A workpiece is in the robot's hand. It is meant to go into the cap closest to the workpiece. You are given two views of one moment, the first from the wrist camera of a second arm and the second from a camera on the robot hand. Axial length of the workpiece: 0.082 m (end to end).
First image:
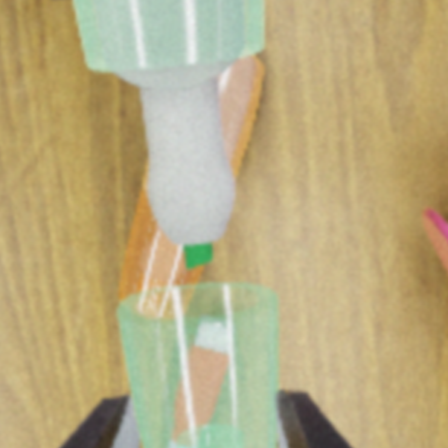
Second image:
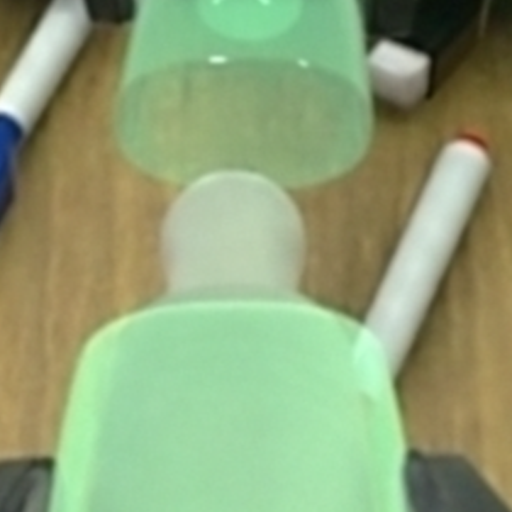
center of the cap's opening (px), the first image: (197, 302)
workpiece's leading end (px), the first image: (199, 268)
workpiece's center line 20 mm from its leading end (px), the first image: (185, 145)
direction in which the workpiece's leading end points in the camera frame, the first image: [0.07, 0.88, 0.47]
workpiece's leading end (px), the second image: (234, 171)
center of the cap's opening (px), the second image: (242, 126)
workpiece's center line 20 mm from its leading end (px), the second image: (232, 285)
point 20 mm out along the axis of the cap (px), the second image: (235, 245)
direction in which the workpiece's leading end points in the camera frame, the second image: [0.00, -0.59, 0.81]
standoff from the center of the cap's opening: 4.8 mm
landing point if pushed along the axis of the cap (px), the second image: (235, 144)
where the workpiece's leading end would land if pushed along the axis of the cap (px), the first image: (202, 296)
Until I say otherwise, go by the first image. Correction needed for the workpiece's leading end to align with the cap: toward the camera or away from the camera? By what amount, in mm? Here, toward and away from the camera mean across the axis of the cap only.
2.0 mm toward
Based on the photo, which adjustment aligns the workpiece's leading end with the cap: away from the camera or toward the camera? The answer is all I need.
toward
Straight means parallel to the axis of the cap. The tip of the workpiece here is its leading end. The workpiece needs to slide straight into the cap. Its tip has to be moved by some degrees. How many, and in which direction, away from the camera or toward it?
3 degrees, toward the camera.
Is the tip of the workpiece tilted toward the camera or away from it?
away
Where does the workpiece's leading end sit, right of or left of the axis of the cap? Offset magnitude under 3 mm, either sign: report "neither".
neither
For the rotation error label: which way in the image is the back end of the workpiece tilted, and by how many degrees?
Left, 2°
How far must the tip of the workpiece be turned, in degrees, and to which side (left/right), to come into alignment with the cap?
2 degrees, left
